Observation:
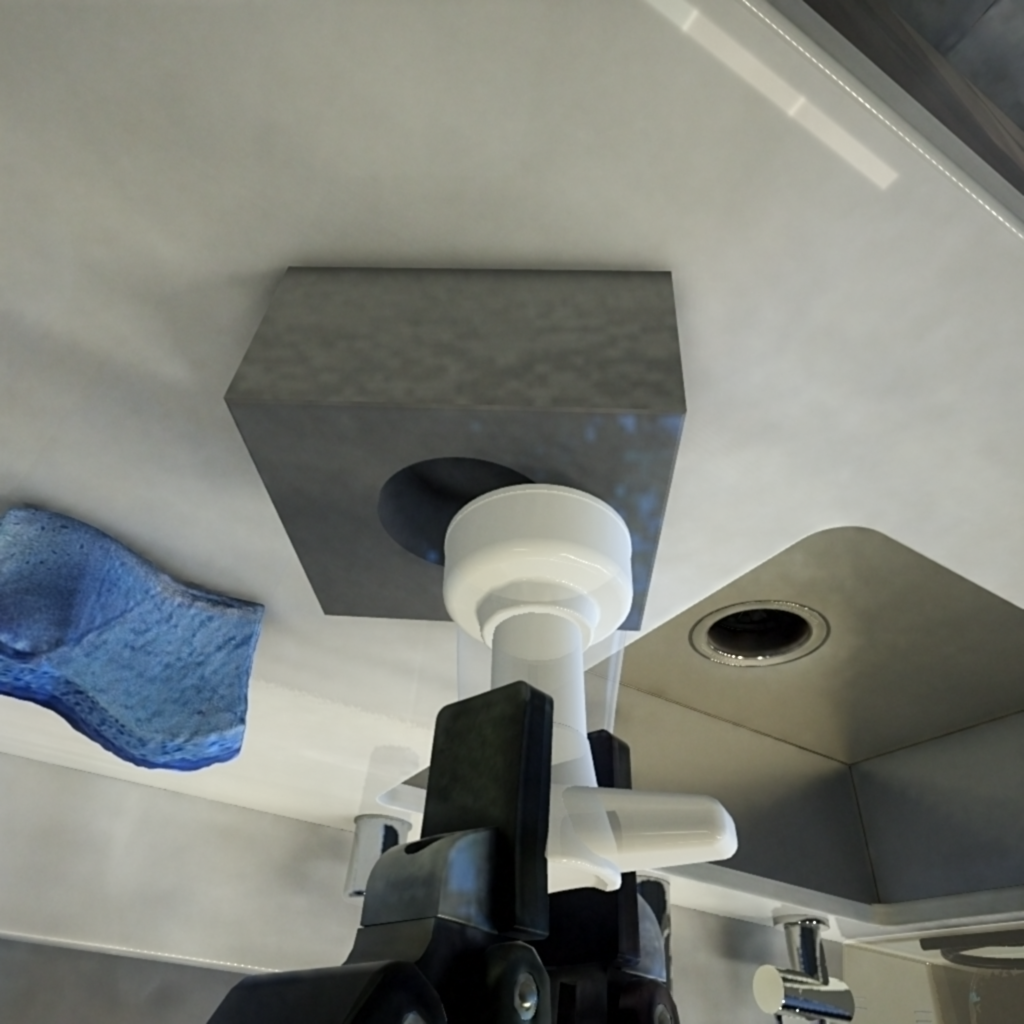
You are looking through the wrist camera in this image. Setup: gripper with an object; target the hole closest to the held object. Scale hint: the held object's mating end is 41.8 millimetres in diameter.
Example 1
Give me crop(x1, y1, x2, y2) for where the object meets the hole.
crop(310, 310, 890, 890)
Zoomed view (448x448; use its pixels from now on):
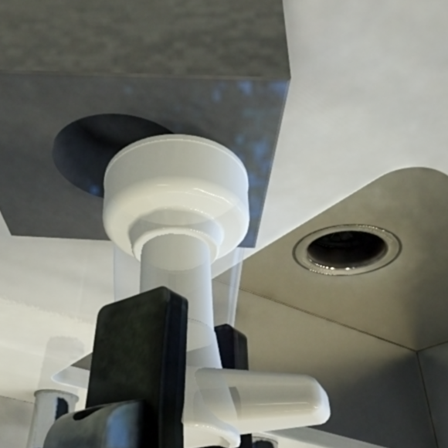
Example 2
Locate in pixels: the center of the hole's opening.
(121, 162)
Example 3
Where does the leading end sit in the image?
(175, 183)
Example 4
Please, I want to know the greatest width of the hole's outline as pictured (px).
141 px
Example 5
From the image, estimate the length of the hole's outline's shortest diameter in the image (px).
86 px
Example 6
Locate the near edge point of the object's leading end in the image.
(184, 134)
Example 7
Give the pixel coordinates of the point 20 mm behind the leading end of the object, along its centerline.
(175, 241)
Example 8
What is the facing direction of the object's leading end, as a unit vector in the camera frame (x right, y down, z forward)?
[0.03, -0.74, 0.67]
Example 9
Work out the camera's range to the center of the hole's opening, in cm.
16.6 cm
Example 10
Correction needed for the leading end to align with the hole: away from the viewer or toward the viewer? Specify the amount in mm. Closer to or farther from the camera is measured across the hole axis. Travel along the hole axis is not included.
away, 1.4 mm
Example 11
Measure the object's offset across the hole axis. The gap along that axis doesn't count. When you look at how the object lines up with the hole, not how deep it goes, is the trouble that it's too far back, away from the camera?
No
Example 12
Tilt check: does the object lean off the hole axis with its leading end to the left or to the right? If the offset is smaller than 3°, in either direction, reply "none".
none
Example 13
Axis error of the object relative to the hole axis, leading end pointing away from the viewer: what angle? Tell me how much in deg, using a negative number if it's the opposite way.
3
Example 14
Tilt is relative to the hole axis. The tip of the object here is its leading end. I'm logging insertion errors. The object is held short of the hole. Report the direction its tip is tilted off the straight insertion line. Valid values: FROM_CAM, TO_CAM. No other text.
FROM_CAM
